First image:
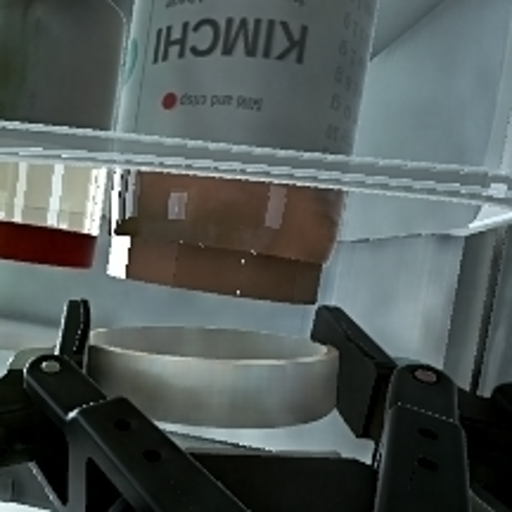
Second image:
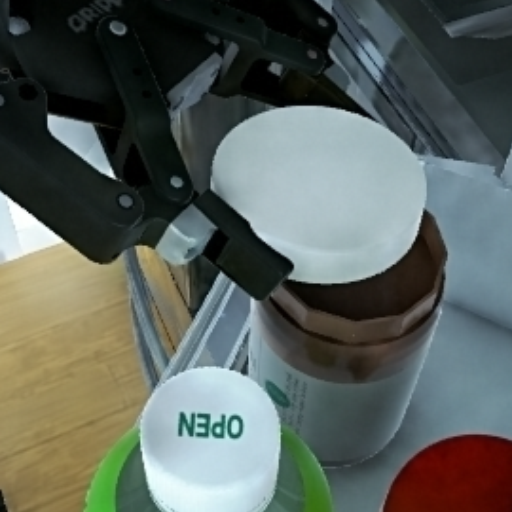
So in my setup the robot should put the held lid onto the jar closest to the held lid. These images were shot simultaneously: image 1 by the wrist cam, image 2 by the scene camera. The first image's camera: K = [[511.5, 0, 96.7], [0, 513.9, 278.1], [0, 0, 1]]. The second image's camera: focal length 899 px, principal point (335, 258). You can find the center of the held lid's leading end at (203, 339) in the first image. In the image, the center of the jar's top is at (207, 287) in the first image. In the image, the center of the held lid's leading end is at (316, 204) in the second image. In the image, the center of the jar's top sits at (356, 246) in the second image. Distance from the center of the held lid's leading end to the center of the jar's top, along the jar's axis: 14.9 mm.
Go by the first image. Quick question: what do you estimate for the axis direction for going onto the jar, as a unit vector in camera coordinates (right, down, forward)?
[0.14, -0.99, -0.05]

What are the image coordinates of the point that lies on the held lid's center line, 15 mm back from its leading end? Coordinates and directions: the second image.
(320, 173)

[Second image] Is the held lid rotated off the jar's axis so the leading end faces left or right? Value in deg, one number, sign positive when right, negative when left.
-1

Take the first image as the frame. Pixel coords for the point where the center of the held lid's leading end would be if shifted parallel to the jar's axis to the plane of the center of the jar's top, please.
(210, 290)

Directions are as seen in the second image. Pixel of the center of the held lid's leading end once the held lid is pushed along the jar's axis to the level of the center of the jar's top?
(312, 230)

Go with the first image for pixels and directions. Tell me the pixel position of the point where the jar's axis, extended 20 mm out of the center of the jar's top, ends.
(198, 347)

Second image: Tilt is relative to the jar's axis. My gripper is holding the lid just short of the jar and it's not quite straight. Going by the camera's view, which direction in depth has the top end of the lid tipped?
Away from the camera

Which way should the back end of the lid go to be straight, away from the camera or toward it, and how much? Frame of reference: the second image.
Toward the camera, 7 degrees.

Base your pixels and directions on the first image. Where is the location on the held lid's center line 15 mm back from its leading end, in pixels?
(201, 389)

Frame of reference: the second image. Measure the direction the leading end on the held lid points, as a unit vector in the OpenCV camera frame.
[-0.13, 0.67, 0.73]

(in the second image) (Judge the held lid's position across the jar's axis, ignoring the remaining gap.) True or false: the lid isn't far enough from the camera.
False

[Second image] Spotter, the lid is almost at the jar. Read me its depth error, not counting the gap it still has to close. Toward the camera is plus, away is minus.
-4 mm
